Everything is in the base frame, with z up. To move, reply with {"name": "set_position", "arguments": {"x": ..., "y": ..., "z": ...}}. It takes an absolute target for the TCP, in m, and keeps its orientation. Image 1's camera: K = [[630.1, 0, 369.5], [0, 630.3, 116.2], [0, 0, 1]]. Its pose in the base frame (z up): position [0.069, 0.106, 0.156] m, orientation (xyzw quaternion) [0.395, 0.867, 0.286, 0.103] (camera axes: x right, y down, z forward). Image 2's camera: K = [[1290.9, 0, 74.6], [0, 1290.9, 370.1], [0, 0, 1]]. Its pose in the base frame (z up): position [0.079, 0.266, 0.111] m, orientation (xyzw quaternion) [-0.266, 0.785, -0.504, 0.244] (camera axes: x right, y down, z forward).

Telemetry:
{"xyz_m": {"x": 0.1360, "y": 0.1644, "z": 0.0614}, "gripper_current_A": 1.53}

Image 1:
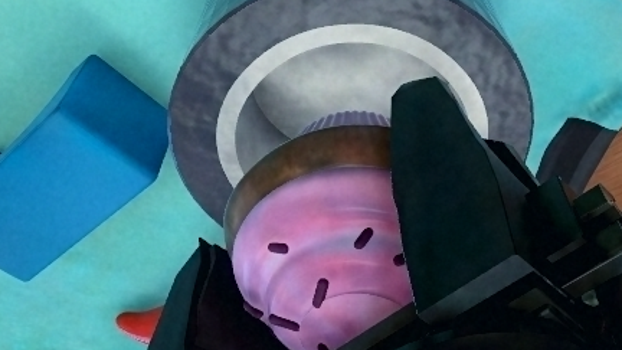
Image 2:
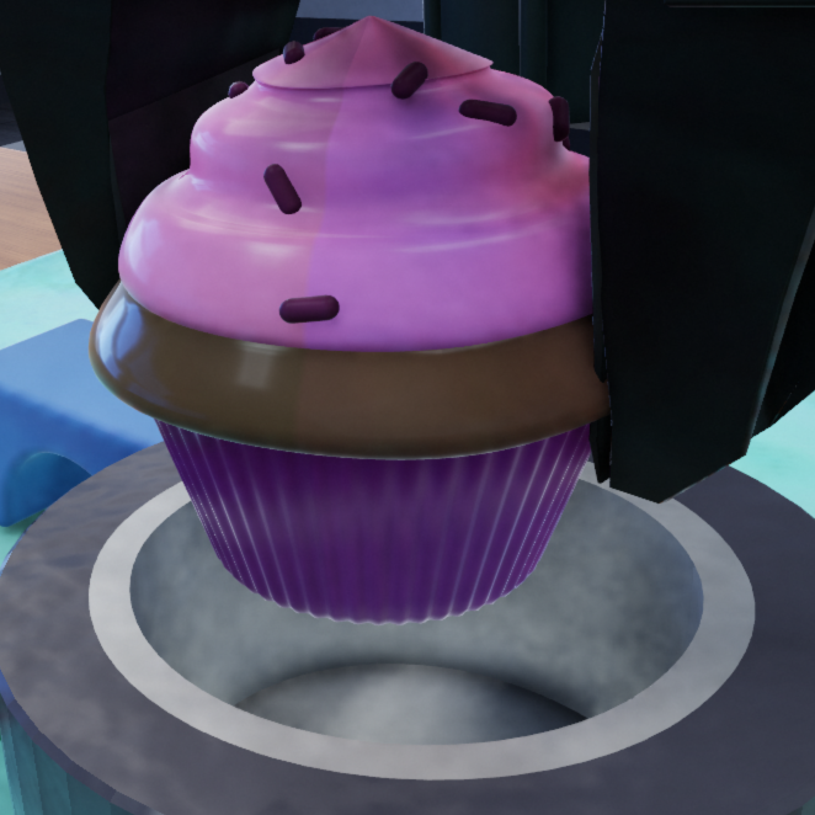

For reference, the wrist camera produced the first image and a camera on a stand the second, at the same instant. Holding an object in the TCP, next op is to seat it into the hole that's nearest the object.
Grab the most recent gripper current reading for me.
1.53 A
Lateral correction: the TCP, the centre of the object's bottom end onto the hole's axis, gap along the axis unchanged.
{"name": "set_position", "arguments": {"x": 0.1341, "y": 0.1624, "z": 0.0614}}
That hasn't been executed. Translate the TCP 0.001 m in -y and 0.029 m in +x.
{"name": "set_position", "arguments": {"x": 0.1650, "y": 0.1634, "z": 0.0614}}
